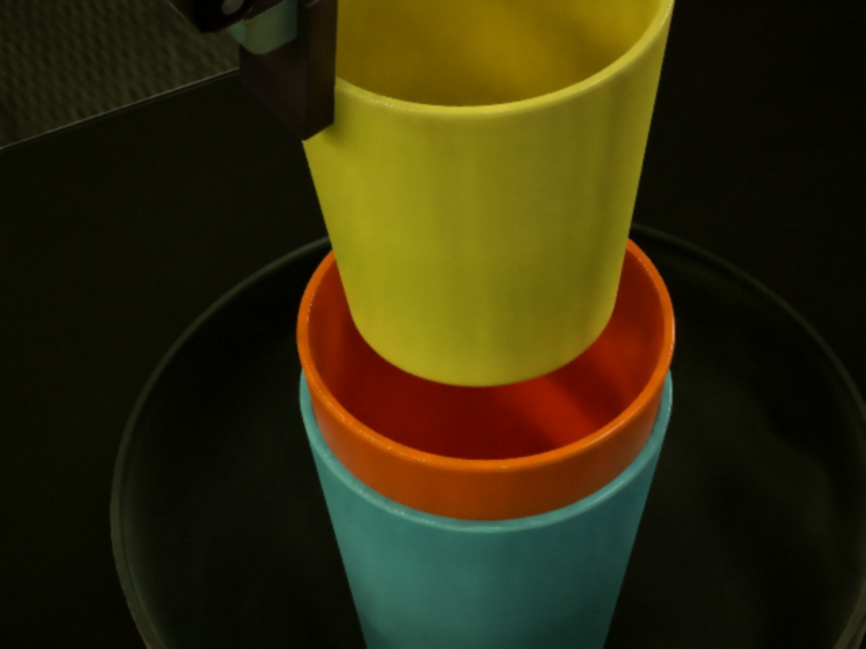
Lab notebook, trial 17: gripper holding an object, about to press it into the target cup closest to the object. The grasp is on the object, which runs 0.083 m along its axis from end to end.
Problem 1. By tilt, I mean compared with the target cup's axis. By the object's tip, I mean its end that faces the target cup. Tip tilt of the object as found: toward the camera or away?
As found, the tip is tilted 3° toward the camera.
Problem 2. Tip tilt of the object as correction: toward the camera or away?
As correction, the tip should be tilted 3° away from the camera.
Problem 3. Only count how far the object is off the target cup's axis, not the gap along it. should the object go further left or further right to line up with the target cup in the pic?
further right
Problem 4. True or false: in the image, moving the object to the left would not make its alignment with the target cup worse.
False
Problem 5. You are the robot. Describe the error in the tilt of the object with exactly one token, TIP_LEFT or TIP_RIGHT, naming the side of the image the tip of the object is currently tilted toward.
TIP_RIGHT
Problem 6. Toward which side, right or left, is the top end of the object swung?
left
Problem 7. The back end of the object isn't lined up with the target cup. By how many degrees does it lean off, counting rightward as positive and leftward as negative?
-2°
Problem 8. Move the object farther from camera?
No
